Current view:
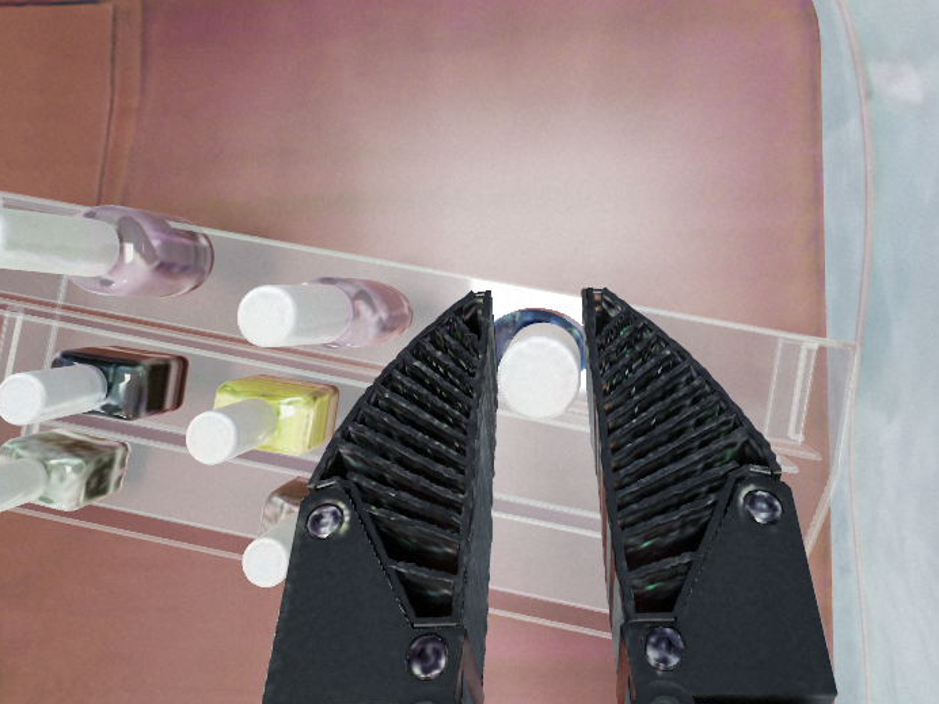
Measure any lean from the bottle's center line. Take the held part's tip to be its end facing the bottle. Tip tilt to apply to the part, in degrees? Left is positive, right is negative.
-2°
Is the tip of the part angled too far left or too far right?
Too far left
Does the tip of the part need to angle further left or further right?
Further right
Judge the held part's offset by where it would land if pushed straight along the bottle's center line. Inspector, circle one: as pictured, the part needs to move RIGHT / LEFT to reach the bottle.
Left
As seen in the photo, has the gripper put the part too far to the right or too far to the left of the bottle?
It has put it too far to the right.
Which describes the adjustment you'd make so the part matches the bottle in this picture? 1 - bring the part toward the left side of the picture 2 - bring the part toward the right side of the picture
1
